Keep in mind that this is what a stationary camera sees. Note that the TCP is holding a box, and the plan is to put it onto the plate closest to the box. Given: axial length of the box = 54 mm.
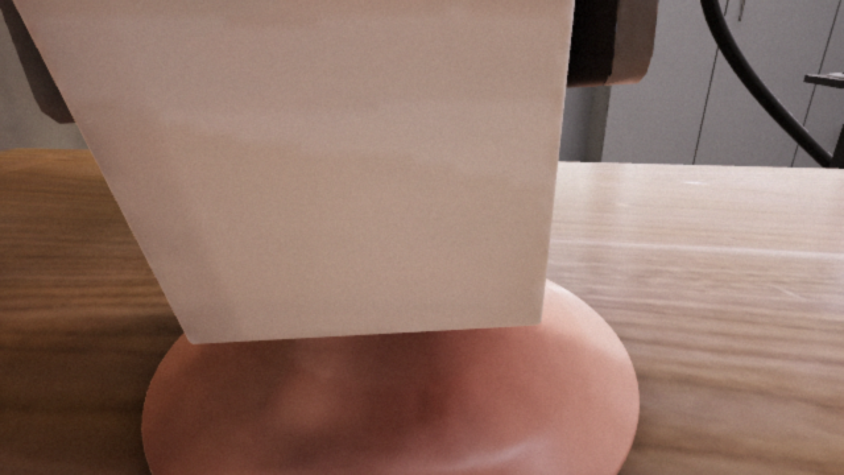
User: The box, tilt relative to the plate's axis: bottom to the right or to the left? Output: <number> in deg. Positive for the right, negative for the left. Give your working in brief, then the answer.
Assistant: Bottom at (375, 234)
30 mm back along its center line: (351, 76)
If it were straight, that would be at (366, 67)
The difference has a component of 14.5 px to the left
At about 6.28 px/mm, that's 14.5 / 6.28 = 2.3 mm
Its rear end leans asin(2.3 / 30) = 4° that way, so its bottom points to the right
Final answer: 4
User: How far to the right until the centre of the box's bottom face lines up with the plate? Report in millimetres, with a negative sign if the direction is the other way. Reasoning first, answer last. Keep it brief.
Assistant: Bottom at (375, 234), plate at (394, 306)
Gap along the axis ≈ 18.3 mm
Pushed straight on, it lands at (380, 316)
Its miss has a component of 13.9 px to the left
Scale that way ≈ 4.8 px/mm
Offset = 13.9 / 4.8 = 2.9 mm
Final answer: 2.9
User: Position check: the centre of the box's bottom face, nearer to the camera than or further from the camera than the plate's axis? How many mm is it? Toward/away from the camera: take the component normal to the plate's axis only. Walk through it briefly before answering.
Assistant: Bottom at (375, 234), plate at (394, 306)
Gap along the axis ≈ 18.3 mm
Pushed straight on, it lands at (380, 316)
Its miss has a component of 9.0 px nearer to the camera
Scale that way ≈ 2.55 px/mm
Offset = 9.0 / 2.55 = 3.5 mm
Final answer: nearer, 3.5 mm
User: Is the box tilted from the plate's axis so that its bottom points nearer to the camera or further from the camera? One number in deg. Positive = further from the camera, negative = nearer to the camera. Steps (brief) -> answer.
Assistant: If it were straight, the box would be seen about 67° from end-on
It's seen about 55° from end-on
Its rear end leans 67 - 55 = 12° nearer to the camera, so its bottom points further from the camera
Final answer: 12
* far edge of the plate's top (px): (389, 250)
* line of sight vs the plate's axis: 59°
